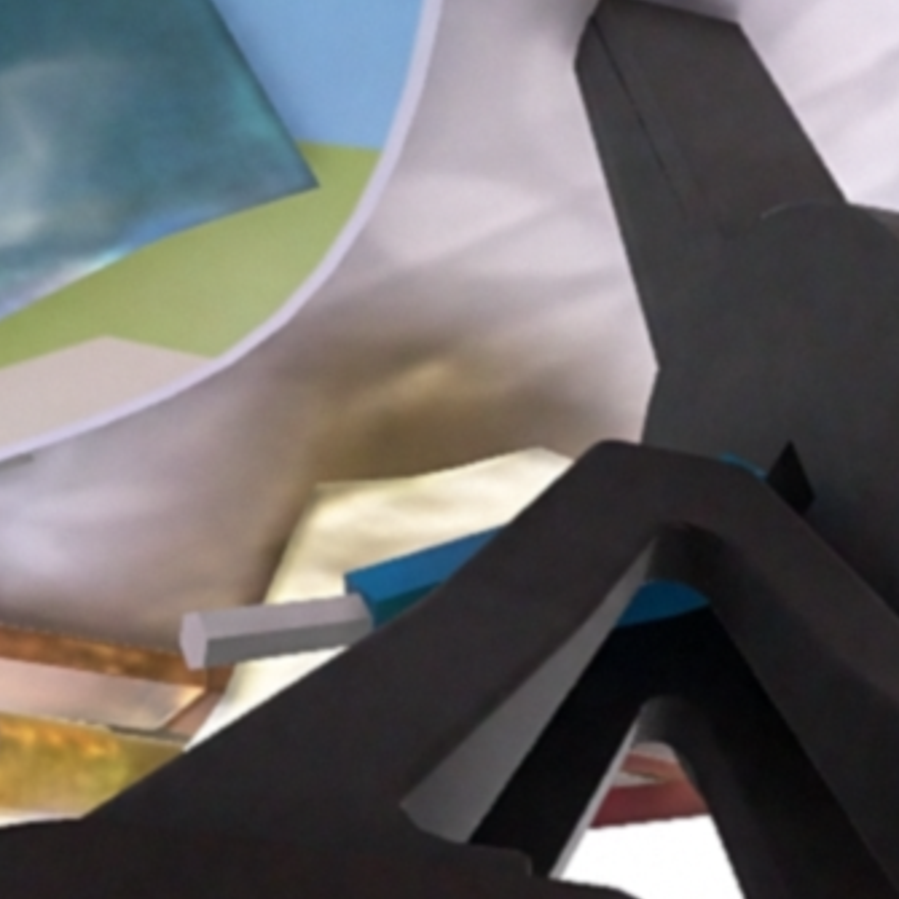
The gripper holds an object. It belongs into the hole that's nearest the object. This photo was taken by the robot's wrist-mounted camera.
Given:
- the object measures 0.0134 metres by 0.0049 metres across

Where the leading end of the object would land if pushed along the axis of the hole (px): [776, 527]
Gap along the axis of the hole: 0.33 cm
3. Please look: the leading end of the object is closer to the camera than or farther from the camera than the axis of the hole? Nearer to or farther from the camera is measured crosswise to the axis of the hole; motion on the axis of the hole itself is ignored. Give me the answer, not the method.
Closer
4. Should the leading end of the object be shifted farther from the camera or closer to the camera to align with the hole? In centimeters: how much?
0.19 cm farther
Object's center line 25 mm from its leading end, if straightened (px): [492, 515]
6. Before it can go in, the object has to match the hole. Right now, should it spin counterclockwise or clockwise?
clockwise
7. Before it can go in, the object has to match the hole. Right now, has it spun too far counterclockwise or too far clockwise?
counterclockwise
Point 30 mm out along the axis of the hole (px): [466, 506]
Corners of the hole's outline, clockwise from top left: [791, 438], [815, 498], [743, 599], [723, 540]
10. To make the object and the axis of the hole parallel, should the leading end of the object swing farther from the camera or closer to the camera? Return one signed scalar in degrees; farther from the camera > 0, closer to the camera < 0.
-13
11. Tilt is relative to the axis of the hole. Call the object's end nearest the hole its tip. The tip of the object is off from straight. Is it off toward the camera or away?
away
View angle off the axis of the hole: 59°
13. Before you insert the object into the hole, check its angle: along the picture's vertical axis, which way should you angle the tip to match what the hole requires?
Down
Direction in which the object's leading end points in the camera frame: [0.74, -0.13, 0.67]
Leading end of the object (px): [746, 526]
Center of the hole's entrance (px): [766, 520]
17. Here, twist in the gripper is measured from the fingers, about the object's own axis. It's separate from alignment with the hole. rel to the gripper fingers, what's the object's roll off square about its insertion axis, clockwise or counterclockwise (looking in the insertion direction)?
counterclockwise
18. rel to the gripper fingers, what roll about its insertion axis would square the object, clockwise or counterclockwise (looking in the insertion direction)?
clockwise
